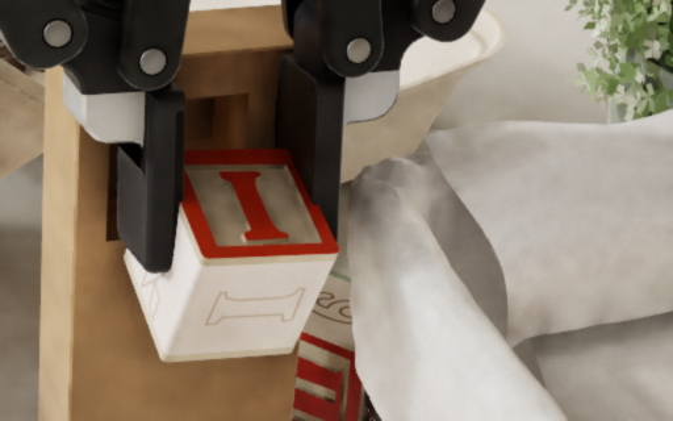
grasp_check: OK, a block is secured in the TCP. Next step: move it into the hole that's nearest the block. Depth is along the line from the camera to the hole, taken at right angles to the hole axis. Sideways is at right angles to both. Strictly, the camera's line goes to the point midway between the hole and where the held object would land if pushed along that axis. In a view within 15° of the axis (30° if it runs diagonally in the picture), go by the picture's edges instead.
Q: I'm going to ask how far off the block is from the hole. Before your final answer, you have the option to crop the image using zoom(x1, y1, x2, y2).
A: zoom(0, 0, 310, 310)
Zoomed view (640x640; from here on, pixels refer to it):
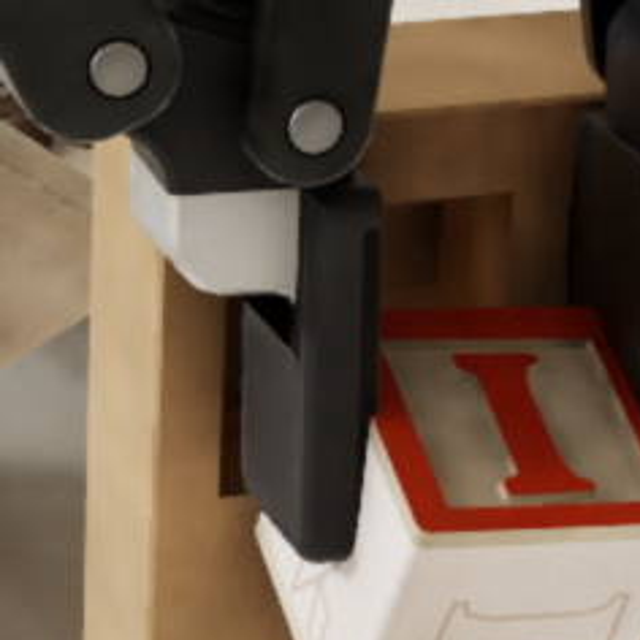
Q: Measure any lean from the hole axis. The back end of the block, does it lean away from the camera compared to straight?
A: Yes
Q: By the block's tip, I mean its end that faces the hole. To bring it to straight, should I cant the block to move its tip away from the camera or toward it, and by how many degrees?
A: Tip away from the camera, 14°
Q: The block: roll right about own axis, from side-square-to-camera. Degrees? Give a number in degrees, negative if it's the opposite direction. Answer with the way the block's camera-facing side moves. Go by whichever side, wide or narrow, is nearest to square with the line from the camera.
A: +31
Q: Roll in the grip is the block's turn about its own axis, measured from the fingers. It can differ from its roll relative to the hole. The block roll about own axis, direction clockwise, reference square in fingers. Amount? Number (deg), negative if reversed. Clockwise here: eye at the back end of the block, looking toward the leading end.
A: +7
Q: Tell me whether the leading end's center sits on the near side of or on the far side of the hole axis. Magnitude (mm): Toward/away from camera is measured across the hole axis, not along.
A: 7 mm to the far side
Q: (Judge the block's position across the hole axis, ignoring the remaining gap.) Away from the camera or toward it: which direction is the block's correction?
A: Toward the camera.
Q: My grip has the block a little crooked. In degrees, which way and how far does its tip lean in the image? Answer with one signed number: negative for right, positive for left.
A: -12°
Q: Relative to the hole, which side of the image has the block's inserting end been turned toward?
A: Right
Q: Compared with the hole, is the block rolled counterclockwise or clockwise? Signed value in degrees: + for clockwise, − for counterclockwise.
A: +6
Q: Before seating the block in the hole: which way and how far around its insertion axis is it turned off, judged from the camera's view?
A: clockwise 6°
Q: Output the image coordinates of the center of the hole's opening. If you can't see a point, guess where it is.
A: (365, 345)
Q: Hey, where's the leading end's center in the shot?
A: (425, 416)
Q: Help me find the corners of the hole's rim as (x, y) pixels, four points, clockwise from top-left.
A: (229, 219), (514, 191), (492, 461), (218, 498)
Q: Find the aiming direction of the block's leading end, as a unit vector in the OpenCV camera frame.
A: [-0.34, -0.71, 0.61]
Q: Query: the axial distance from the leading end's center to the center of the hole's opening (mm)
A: 7
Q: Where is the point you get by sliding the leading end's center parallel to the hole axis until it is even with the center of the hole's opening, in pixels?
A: (402, 387)
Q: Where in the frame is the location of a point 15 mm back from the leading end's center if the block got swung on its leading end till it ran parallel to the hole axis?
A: (481, 486)
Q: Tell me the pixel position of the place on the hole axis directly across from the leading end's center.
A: (389, 374)
